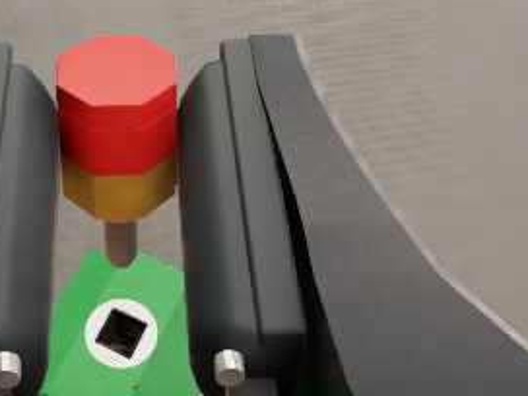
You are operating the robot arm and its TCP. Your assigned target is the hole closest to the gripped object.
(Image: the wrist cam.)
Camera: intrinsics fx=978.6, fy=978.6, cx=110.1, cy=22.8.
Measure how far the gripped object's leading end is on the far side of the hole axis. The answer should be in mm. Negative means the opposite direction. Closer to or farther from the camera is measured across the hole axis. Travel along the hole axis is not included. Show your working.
Bottom at (121, 261), hole at (121, 332)
Gap along the axis ≈ 30.1 mm
Pushed straight in, it lands at (126, 346)
Its miss has a component of 14.1 px nearer to the camera
Scale that way ≈ 5.34 px/mm
Offset = 14.1 / 5.34 = 2.6 mm
So: -2.6

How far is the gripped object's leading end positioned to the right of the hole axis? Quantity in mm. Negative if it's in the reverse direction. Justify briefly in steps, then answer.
Bottom at (121, 261), hole at (121, 332)
Gap along the axis ≈ 30.1 mm
Pushed straight in, it lands at (126, 346)
Its miss has a component of 4.2 px to the right
Scale that way ≈ 5.61 px/mm
Offset = 4.2 / 5.61 = 0.7 mm
So: 0.7

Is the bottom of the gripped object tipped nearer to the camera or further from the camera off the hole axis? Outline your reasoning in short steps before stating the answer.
If it were straight, the gripped object would be seen about 29° from end-on
It's seen about 43° from end-on
Its top leans 43 - 29 = 14° further from the camera, so its bottom points nearer to the camera
So: Nearer

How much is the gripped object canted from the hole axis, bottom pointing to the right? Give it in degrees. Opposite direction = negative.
-1

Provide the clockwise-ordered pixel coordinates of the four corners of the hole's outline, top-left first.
(113, 309), (146, 324), (129, 356), (96, 340)

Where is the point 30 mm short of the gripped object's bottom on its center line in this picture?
(117, 109)

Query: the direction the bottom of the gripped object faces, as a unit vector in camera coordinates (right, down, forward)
[0.03, 0.83, 0.55]

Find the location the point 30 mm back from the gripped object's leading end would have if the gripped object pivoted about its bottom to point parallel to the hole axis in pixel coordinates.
(114, 147)
